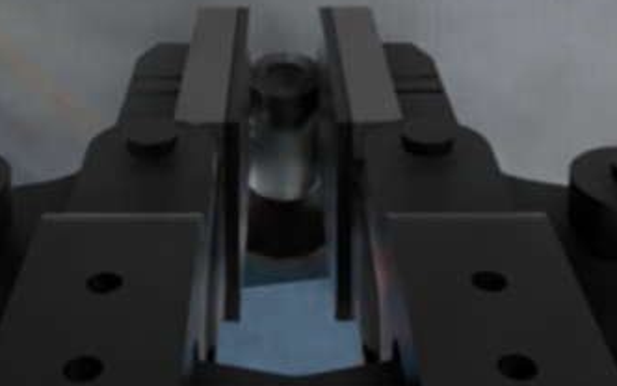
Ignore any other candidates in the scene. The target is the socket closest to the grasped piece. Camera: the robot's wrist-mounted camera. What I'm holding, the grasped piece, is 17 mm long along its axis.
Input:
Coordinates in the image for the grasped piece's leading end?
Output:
[283, 182]

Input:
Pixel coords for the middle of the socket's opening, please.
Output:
[282, 220]

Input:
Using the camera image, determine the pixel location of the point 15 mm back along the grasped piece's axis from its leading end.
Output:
[284, 88]

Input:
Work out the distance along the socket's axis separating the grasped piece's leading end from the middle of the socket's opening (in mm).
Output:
2 mm

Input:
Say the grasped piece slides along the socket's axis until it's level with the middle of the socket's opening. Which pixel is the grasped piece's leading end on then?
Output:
[283, 192]

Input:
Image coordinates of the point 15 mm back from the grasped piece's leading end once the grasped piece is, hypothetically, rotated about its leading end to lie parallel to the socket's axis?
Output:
[284, 87]

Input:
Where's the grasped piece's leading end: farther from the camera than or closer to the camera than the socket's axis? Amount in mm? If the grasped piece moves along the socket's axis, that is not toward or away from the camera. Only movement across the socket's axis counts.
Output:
Farther, 5 mm

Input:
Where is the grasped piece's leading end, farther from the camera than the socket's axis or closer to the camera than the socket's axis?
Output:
Farther

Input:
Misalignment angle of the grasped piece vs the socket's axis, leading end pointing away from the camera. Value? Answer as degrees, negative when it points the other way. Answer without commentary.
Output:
1
